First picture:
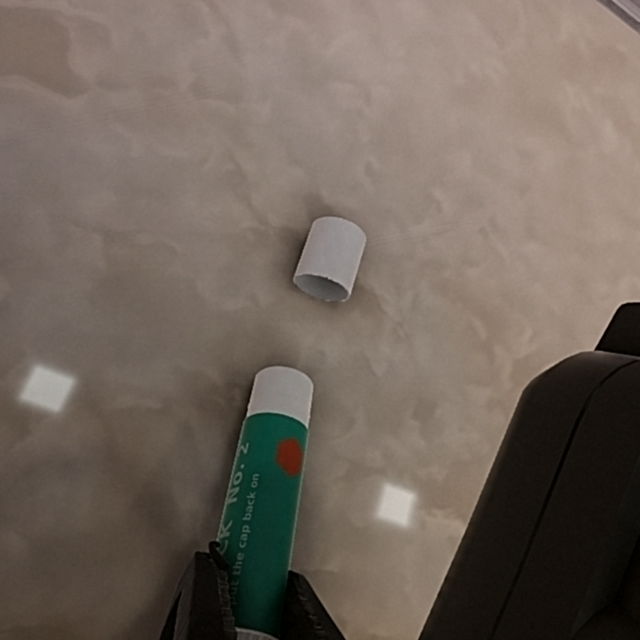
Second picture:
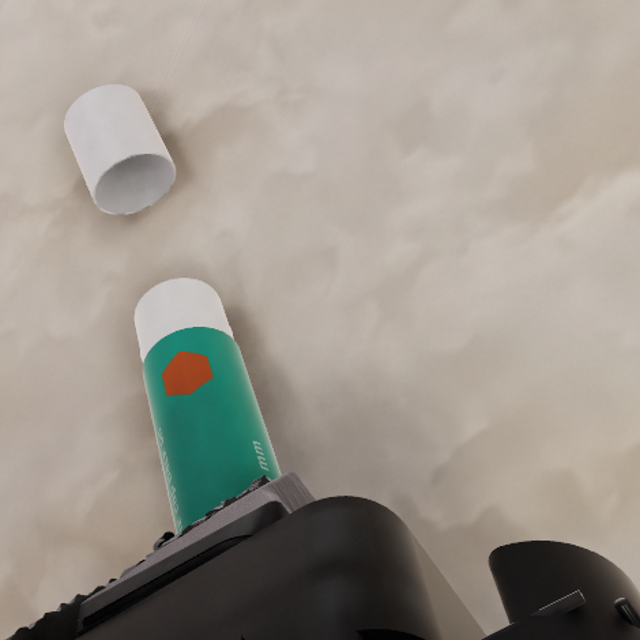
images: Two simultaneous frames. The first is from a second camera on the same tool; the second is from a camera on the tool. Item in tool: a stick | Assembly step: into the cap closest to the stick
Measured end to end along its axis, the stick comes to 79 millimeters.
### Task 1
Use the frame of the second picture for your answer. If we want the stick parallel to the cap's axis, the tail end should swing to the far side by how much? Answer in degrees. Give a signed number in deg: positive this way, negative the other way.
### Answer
20
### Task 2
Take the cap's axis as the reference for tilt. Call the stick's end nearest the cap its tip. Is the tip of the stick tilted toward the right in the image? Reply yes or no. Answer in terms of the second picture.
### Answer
yes
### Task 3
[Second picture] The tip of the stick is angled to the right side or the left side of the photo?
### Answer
It is angled to the right side.
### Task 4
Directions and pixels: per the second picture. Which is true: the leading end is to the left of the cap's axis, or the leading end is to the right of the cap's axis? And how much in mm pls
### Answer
3 mm left
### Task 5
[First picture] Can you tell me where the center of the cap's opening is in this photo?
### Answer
(321, 288)
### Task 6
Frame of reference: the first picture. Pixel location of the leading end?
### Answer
(284, 382)
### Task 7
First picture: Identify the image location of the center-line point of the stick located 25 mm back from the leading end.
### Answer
(270, 458)
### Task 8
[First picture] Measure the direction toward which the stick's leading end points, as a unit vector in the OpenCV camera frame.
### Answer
[0.11, -0.77, 0.63]
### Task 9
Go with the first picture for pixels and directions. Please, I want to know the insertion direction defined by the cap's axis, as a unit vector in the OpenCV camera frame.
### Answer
[0.29, -0.90, 0.34]
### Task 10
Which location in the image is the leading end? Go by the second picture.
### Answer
(177, 312)
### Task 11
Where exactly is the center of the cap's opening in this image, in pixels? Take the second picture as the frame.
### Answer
(134, 184)
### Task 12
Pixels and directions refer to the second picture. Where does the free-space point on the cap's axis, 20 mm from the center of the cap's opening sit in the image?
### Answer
(166, 254)
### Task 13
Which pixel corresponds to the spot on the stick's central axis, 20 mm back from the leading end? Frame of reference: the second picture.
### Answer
(196, 379)
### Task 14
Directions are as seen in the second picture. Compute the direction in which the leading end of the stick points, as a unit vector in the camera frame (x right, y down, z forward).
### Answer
[-0.15, -0.66, 0.74]
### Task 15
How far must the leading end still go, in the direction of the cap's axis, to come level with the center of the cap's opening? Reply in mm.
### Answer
34 mm
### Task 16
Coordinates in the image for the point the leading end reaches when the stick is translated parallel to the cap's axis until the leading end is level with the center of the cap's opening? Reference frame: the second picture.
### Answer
(122, 188)
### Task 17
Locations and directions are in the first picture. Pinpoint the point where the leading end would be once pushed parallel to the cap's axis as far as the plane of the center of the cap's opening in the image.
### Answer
(316, 283)
